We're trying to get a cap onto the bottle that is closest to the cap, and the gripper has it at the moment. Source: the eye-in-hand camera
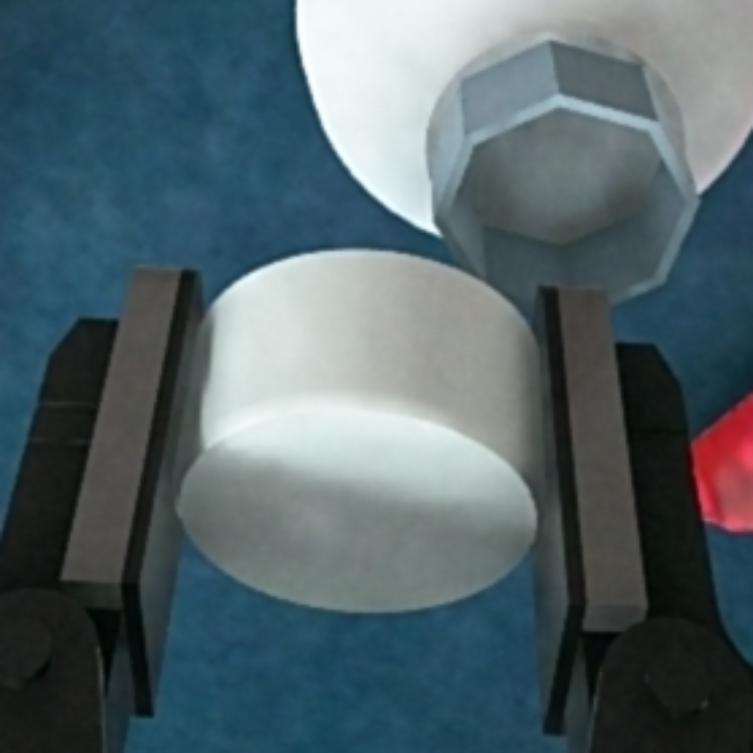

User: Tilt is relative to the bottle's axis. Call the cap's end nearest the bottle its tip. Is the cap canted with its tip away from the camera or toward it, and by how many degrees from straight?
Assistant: Tip toward the camera, 15°
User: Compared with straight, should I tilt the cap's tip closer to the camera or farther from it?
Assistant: Farther from the camera.
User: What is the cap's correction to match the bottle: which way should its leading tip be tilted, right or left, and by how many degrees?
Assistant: Left, 3 degrees
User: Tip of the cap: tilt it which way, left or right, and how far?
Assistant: 3° to the left
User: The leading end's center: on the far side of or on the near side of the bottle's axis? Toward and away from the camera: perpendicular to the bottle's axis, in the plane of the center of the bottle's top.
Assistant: Far side
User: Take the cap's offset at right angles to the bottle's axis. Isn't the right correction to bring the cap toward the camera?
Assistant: Yes
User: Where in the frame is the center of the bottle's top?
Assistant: (565, 211)
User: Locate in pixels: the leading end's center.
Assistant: (367, 365)
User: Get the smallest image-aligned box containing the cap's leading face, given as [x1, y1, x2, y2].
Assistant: [195, 249, 540, 466]
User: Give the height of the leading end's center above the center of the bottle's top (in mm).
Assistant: 20.0 mm
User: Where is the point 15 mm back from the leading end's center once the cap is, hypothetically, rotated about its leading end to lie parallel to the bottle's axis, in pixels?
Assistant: (362, 466)
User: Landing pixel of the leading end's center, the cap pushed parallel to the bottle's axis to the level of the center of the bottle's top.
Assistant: (372, 255)
